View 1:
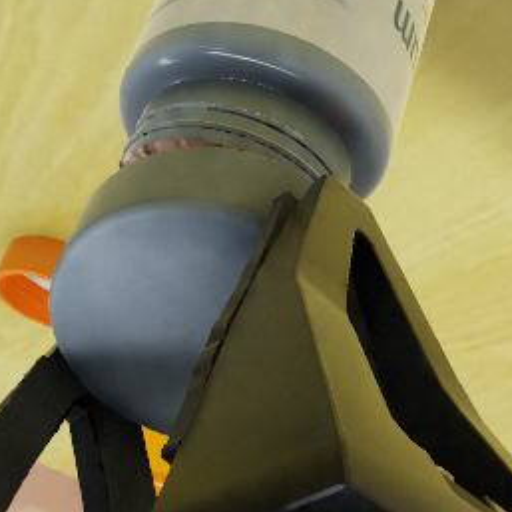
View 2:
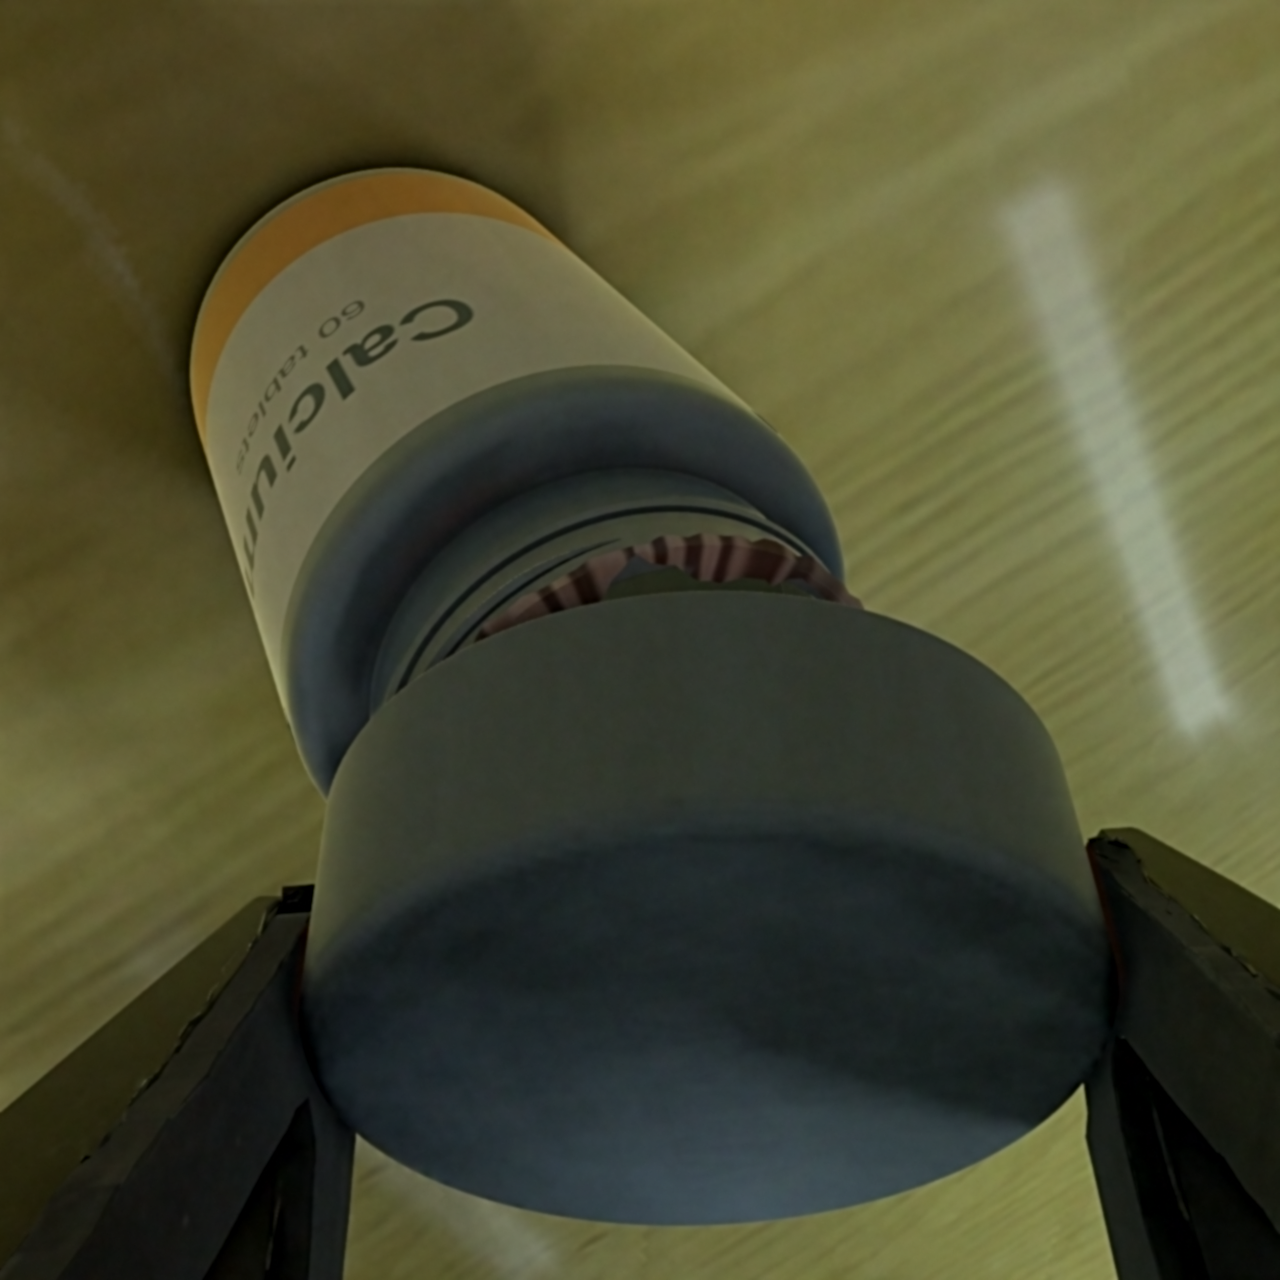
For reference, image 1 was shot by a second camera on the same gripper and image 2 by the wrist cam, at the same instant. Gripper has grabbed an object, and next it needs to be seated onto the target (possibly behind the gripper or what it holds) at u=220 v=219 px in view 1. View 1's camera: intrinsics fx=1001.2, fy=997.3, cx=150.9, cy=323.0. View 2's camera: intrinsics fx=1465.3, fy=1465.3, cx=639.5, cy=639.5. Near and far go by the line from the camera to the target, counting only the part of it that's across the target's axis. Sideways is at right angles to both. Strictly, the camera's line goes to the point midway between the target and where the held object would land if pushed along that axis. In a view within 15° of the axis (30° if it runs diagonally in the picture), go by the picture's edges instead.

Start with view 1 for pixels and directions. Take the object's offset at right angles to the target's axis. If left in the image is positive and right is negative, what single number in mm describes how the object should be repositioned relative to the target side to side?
+2.8 mm
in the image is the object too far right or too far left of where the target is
too far right
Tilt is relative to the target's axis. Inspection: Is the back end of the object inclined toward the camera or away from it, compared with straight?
The back end is inclined 24° toward the camera.
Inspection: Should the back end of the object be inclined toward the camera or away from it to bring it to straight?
The back end should be inclined 24° away from the camera.
